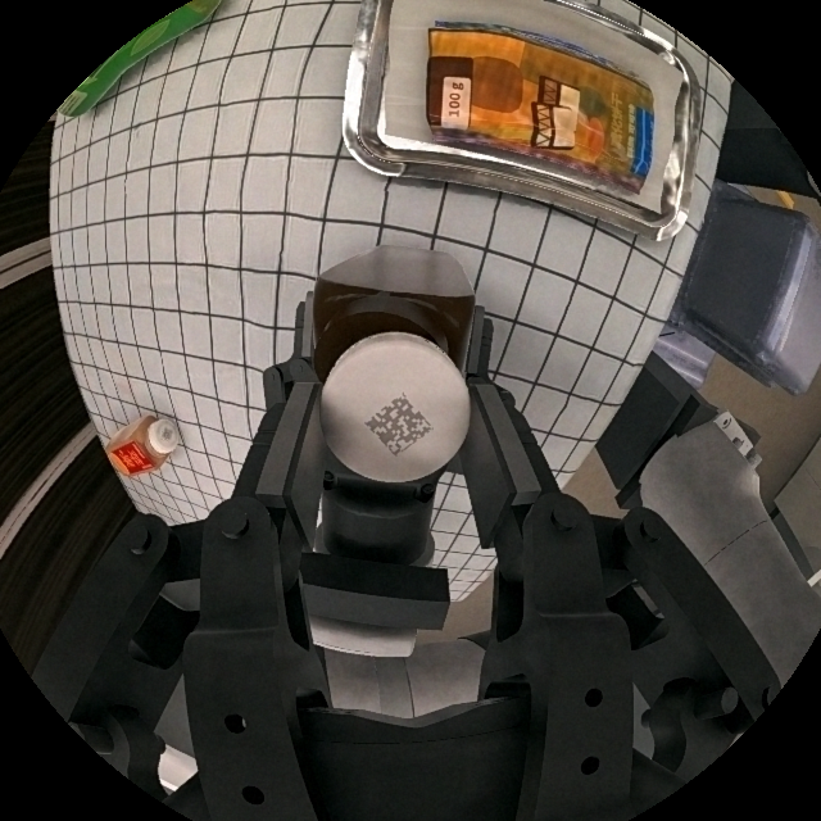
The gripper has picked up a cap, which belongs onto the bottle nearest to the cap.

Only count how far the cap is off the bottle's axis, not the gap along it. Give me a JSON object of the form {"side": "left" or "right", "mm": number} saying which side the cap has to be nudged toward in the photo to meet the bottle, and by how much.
{"side": "left", "mm": 6}
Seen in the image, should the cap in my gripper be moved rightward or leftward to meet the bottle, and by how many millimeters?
Leftward, 6 mm
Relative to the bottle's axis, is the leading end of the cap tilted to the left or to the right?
Left
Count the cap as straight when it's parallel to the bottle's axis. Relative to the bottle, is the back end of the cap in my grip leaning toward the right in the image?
Yes
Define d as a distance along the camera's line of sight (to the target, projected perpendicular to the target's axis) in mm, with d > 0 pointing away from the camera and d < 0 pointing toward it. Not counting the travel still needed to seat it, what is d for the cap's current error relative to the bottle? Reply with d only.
-1
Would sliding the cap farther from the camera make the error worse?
No
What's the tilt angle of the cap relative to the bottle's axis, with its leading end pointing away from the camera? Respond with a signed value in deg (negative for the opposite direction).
16
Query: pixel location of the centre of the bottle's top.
(377, 387)
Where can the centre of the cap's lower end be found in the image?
(394, 401)
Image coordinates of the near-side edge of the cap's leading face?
(410, 333)
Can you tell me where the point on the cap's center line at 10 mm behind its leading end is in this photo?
(395, 414)
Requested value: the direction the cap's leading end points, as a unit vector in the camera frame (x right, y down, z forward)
[-0.07, -0.35, 0.93]
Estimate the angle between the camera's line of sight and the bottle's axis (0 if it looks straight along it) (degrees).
32
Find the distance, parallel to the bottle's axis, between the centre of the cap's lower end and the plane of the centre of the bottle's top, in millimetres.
7 mm
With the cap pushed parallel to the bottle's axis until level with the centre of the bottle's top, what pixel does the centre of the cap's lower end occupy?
(396, 388)
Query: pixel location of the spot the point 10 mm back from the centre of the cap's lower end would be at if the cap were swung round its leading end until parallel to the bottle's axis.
(390, 423)
